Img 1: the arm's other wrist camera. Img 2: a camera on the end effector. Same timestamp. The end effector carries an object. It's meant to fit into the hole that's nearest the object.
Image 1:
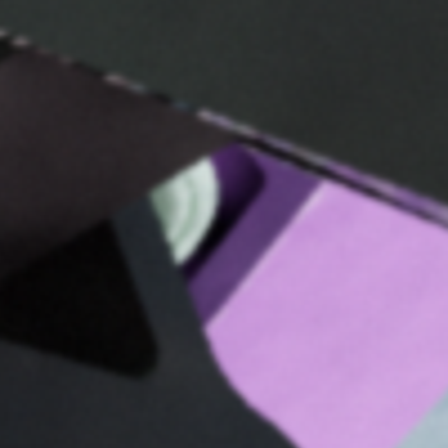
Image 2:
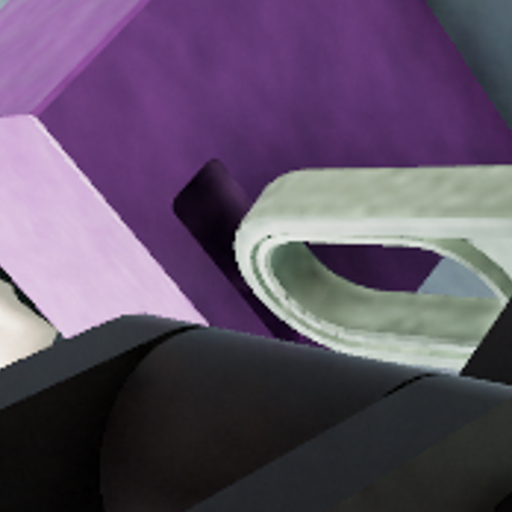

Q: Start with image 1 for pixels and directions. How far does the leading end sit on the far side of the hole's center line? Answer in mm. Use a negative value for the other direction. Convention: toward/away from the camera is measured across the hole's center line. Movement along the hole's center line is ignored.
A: 0

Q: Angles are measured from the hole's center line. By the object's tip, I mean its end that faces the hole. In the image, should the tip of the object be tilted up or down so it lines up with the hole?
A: up

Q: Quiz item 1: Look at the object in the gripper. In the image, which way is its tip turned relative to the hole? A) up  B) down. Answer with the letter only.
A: B
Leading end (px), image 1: (180, 232)
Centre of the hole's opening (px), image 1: (187, 235)
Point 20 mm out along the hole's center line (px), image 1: (19, 208)
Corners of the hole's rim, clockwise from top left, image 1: (233, 125), (270, 180), (143, 342), (111, 285)
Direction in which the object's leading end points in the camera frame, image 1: [0.74, 0.39, 0.56]
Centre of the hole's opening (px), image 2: (253, 256)
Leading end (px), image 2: (262, 262)
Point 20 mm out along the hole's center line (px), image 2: (381, 266)
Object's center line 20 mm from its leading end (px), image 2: (424, 271)
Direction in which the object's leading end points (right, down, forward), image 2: [-0.71, -0.04, 0.70]
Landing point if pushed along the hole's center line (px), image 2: (254, 261)
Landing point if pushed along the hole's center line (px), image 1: (191, 234)
